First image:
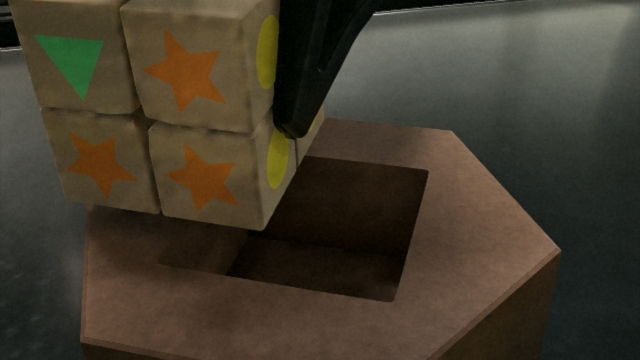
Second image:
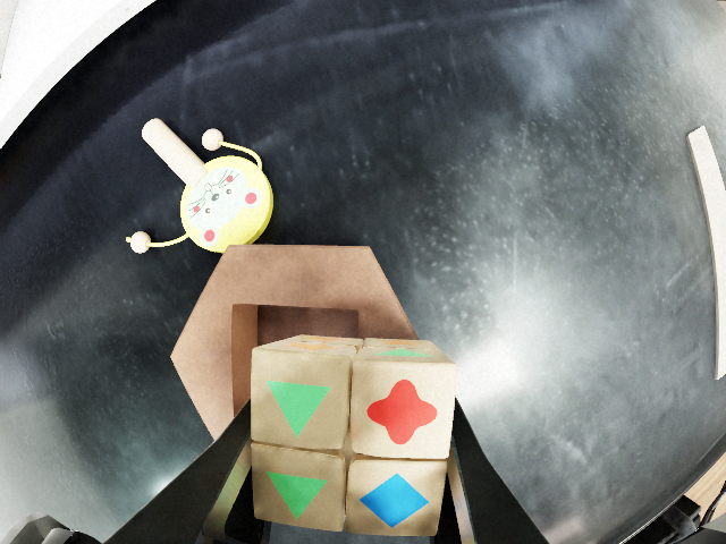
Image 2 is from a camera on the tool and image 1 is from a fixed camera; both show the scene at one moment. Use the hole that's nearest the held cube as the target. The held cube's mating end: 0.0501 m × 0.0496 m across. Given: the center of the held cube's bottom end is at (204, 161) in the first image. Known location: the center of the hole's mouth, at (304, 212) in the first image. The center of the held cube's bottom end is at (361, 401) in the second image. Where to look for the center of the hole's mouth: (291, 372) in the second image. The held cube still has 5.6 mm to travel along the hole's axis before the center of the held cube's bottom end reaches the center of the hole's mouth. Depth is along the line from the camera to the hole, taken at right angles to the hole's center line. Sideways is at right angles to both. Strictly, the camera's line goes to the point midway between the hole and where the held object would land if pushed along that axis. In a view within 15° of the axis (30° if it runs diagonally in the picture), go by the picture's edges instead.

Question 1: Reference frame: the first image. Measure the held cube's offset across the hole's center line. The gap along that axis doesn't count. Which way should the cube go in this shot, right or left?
It should go right.

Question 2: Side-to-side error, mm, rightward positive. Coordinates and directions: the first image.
-23.2 mm

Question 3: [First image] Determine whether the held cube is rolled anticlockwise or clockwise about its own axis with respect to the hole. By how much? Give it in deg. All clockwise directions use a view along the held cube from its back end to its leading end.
0.8 degrees clockwise

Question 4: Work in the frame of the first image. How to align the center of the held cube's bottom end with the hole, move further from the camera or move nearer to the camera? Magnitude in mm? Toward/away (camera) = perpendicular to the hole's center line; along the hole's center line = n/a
18.6 mm nearer

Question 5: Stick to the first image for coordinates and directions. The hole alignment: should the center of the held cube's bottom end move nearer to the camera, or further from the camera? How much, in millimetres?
18.6 mm nearer

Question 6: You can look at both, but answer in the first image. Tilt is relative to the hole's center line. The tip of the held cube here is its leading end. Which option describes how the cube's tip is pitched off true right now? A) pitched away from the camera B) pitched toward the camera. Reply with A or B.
A

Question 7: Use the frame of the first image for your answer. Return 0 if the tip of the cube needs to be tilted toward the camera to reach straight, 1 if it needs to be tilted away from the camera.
0

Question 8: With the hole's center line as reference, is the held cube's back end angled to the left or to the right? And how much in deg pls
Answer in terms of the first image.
0.9 degrees left
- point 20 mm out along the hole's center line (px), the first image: (301, 138)
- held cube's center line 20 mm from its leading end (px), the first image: (194, 90)
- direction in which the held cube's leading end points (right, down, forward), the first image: [0.03, 0.83, 0.56]
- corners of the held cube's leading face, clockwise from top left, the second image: (299, 332), (431, 340), (420, 462), (296, 452)
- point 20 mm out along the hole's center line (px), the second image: (276, 385)
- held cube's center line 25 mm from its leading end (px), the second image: (355, 423)
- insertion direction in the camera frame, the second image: [0.07, 0.05, 1.00]
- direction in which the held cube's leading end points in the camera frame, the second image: [0.06, 0.09, 0.99]
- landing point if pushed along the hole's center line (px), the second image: (362, 397)
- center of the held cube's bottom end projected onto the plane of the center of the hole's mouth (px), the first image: (207, 180)
